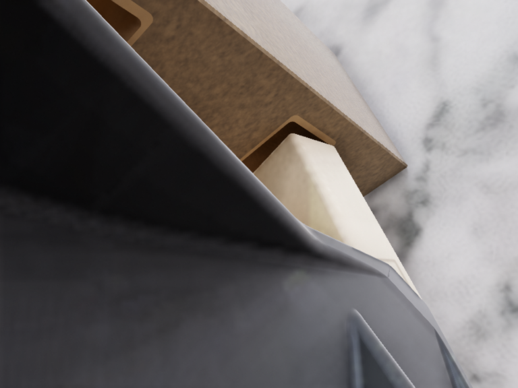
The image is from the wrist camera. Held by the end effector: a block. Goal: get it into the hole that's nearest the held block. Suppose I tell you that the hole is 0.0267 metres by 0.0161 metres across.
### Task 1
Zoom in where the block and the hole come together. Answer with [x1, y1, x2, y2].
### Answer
[130, 90, 380, 340]
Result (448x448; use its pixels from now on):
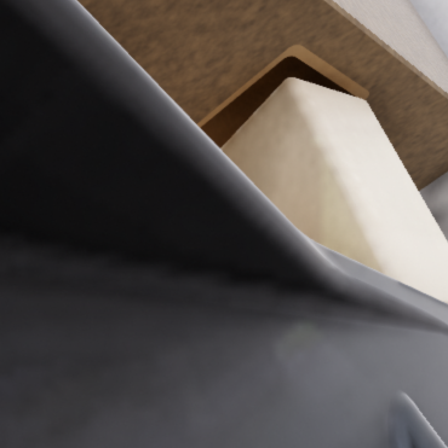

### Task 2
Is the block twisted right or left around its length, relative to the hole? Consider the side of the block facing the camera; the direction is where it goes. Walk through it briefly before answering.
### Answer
Across its leading end, its midline runs from [205, 210] to [329, 85]
Matched to the hole, that would run from [192, 207] to [341, 90]
So it's rolled about 11° left
Answer: Left

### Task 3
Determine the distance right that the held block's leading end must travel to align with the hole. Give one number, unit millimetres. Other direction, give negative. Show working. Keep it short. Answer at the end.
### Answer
Leading end at [263, 152], hole at [244, 142]
Gap along the axis ≈ 2.3 mm
Pushed straight in, it lands at [257, 138]
Its miss has a component of 13.0 px right
Scale that way ≈ 7.98 px/mm
Offset = 13.0 / 7.98 = 1.6 mm
Answer: -1.6

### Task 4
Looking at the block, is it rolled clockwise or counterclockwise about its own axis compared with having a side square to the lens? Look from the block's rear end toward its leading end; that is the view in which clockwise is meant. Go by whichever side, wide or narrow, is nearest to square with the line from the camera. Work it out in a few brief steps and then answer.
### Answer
Across its leading end, its midline runs from [205, 210] to [329, 85]
Square to the camera, that would run from [173, 194] to [355, 109]
So it's rolled about 35° counterclockwise
Answer: Counterclockwise

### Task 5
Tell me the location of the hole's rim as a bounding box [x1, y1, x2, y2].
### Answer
[128, 53, 359, 214]

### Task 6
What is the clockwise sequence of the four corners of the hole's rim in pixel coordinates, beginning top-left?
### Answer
[128, 187], [290, 53], [359, 98], [208, 214]

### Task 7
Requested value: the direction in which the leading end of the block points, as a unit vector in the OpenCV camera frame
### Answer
[-0.34, -0.79, 0.52]

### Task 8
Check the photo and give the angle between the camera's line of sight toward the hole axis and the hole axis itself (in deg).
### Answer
57°

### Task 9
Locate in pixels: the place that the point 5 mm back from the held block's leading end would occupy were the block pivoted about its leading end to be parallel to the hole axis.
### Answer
[278, 183]

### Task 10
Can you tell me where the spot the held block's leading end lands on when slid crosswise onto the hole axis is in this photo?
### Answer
[251, 156]

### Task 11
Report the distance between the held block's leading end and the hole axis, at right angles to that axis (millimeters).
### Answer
1.7 mm
